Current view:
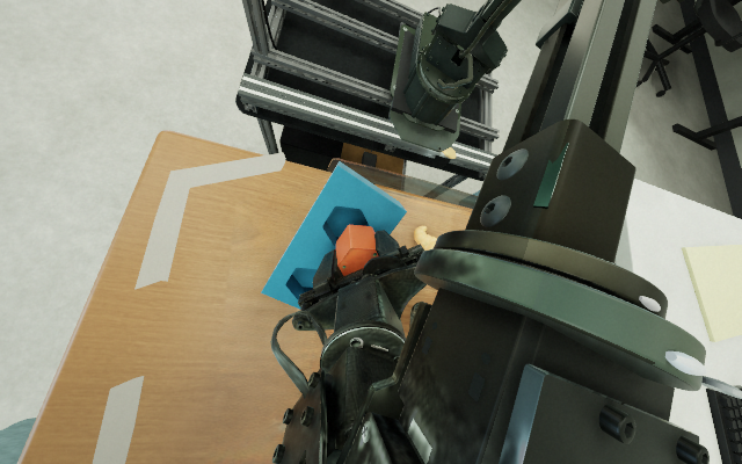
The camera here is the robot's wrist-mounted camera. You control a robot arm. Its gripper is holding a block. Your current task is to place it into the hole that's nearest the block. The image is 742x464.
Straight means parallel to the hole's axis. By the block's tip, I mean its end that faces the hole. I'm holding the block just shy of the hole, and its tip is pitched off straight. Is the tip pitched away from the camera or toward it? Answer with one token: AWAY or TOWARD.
TOWARD
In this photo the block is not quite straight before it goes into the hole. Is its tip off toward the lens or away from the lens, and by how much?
Toward the lens, 5.9°
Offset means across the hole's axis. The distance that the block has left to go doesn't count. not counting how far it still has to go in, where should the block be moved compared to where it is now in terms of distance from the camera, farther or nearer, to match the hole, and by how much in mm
nearer, 14.2 mm
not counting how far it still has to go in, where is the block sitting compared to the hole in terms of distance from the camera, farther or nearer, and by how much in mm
farther, 14.2 mm
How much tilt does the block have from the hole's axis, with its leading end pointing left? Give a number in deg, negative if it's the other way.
2.6
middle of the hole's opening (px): (347, 227)
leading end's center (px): (358, 242)
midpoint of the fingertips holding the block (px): (360, 251)
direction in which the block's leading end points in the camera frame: [-0.13, -0.49, 0.86]
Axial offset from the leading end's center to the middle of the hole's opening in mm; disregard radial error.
Can't tell exactly at this size: probably 0 to 19 mm. A closer look would settle it.
